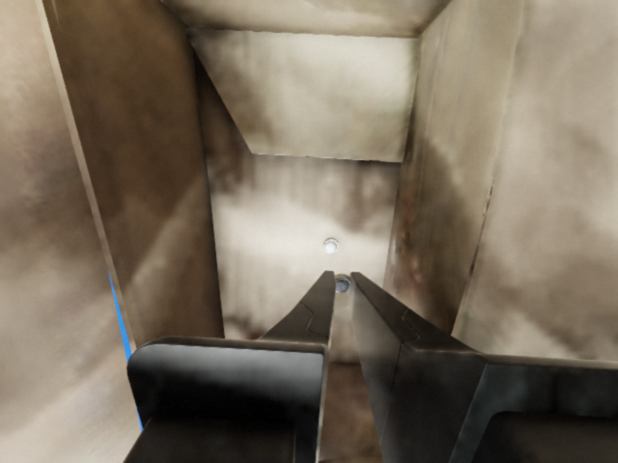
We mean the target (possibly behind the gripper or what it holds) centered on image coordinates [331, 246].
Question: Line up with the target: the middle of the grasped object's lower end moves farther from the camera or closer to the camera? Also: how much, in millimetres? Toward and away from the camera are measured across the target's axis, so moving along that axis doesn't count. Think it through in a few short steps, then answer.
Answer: Leading end at [340, 281], target at [331, 246]
Gap along the axis ≈ 28.4 mm
Pushed straight on, it lands at [335, 254]
Its miss has a component of 8.4 px farther from the camera
Scale that way ≈ 1.65 px/mm
Offset = 8.4 / 1.65 = 5.1 mm
So: Closer, 5.1 mm
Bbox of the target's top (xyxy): [323, 239, 338, 254]
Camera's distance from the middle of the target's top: 13.5 cm
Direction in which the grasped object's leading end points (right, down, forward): [0.04, -0.42, 0.91]
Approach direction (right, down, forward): [0.01, -0.33, 0.94]
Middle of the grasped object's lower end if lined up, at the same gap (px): [335, 271]
